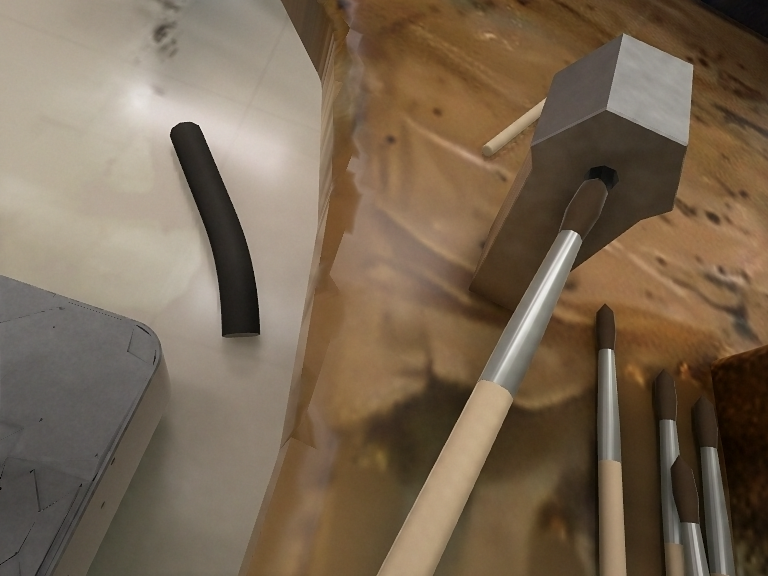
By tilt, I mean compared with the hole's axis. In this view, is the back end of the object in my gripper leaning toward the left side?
Yes
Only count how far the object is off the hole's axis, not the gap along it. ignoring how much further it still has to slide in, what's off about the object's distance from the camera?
it's too close
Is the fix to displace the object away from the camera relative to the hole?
Yes
